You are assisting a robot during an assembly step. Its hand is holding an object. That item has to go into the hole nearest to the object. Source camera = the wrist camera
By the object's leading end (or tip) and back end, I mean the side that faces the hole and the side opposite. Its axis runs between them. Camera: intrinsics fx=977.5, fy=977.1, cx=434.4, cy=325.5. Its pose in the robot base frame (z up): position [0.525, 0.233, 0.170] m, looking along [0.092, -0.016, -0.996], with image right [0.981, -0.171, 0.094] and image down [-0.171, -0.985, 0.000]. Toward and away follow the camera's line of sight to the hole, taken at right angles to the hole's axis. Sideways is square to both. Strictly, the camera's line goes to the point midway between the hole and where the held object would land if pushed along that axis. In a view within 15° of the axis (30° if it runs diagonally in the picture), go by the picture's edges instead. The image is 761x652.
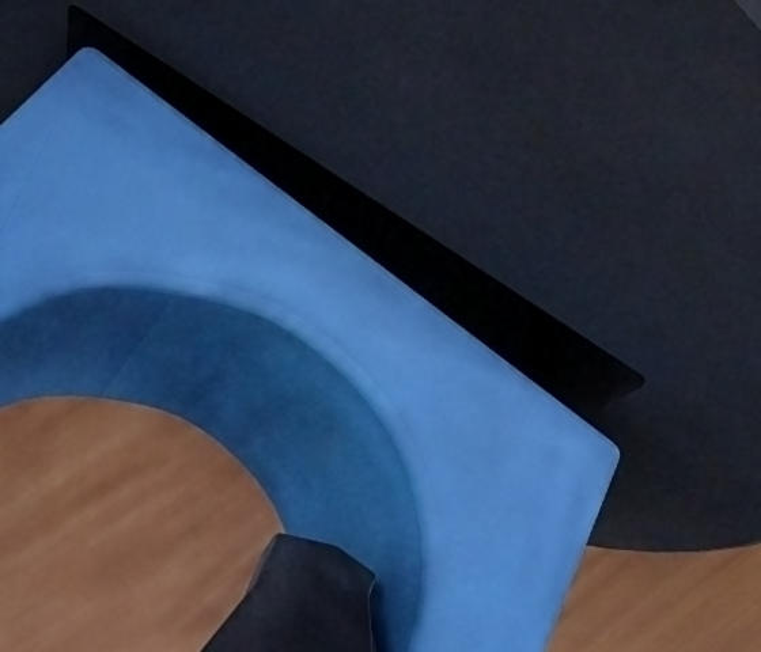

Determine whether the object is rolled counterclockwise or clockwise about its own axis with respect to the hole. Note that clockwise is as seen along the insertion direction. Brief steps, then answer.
Across its leading end, its midline runs from (51, 122) to (544, 488)
Matched to the hole, that would run from (47, 142) to (560, 479)
So it's rolled about 6° clockwise
Answer: Clockwise
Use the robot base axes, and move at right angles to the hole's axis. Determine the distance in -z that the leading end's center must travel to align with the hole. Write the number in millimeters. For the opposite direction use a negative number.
0.0
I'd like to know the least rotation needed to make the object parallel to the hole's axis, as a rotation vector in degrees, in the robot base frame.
[6, -5, 1]
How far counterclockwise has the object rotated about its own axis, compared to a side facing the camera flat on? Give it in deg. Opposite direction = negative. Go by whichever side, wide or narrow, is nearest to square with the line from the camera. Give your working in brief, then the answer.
Across its leading end, its midline runs from (51, 122) to (544, 488)
Square to the camera, that would run from (48, 134) to (554, 483)
So it's rolled about 4° clockwise
Answer: -4
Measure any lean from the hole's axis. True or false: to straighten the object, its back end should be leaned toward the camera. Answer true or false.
false
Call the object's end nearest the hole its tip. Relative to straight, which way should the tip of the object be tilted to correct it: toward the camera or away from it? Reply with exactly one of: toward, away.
toward
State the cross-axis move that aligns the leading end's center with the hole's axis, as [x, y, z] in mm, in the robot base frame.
[-1.2, 1.1, 0.0]
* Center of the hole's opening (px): (325, 262)
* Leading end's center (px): (310, 314)
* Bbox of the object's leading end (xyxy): [30, 27, 627, 520]
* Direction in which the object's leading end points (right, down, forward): [0.41, -0.70, 0.59]
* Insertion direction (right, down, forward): [0.44, -0.76, 0.47]
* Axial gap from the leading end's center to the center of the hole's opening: 6.1 mm
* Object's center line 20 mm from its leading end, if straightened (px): (202, 475)
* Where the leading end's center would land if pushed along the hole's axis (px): (339, 271)
